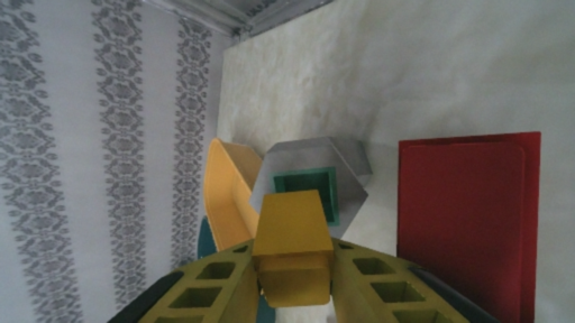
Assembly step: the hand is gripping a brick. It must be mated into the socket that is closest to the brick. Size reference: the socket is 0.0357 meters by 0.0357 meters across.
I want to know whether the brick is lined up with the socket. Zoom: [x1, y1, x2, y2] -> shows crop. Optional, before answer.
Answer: [190, 130, 380, 320]
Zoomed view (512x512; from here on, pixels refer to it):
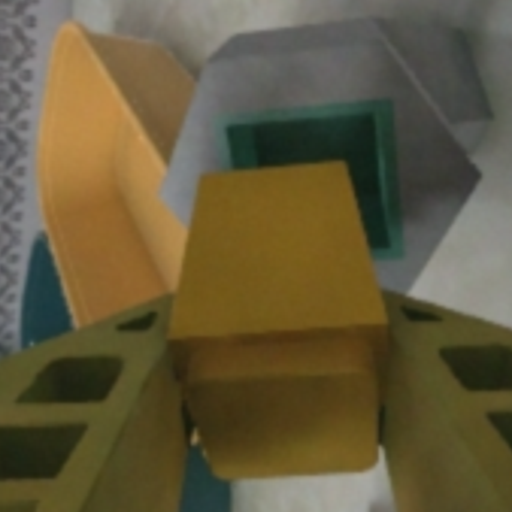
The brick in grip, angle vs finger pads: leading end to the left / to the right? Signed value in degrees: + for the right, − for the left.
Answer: 0.6
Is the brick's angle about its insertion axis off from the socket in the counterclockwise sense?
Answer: No.
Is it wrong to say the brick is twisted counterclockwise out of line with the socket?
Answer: Yes
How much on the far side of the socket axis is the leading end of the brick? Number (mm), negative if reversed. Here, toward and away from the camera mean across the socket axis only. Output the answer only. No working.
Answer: 6
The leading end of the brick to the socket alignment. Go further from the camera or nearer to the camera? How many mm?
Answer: 6 mm nearer
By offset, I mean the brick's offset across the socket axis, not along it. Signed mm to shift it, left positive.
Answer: -6 mm
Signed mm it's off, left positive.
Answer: 6 mm
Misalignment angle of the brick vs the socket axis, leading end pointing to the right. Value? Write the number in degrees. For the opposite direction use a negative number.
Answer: -9.5
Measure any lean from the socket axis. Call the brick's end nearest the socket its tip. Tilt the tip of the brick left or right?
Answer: Right
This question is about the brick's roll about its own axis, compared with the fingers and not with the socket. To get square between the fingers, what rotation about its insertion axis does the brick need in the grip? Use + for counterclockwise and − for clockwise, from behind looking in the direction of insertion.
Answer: -5.1°
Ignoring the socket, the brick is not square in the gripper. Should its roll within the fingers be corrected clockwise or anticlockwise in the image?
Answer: Clockwise
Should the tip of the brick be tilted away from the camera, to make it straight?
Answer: Yes
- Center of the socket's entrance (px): (309, 188)
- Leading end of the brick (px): (279, 222)
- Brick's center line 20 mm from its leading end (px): (282, 297)
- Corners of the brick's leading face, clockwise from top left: (199, 173), (345, 160), (350, 266), (221, 276)
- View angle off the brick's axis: 43.2 deg
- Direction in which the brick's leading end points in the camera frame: [0.00, -0.45, 0.89]
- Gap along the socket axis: 7 mm
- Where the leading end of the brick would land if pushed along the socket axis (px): (282, 205)
